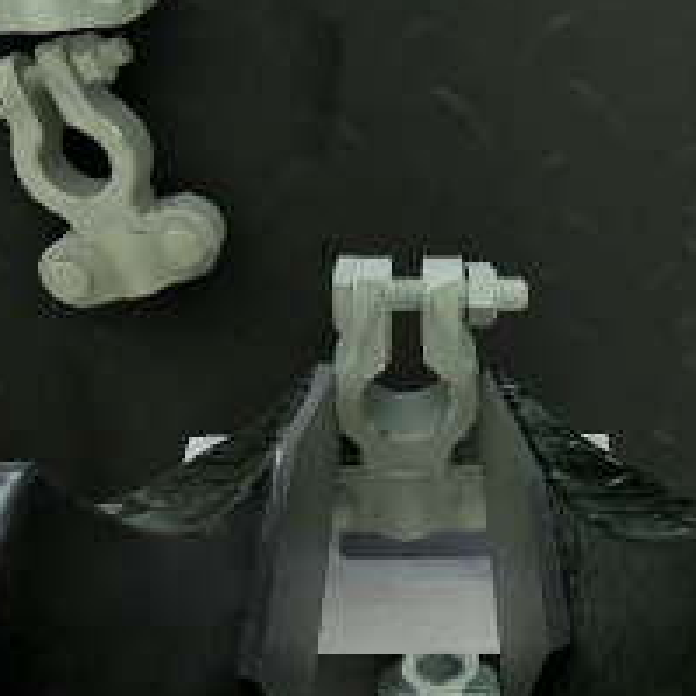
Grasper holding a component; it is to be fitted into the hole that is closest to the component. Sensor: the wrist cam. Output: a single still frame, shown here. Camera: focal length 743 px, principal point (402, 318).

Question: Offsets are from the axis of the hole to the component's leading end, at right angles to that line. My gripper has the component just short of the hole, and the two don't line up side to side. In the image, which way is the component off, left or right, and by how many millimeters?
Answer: Left, 7.5 mm
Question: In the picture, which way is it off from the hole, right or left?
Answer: left
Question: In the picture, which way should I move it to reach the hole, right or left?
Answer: right
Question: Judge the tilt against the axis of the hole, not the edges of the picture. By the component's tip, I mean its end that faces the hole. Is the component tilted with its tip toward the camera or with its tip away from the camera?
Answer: It's tilted 13° with its tip toward the camera.
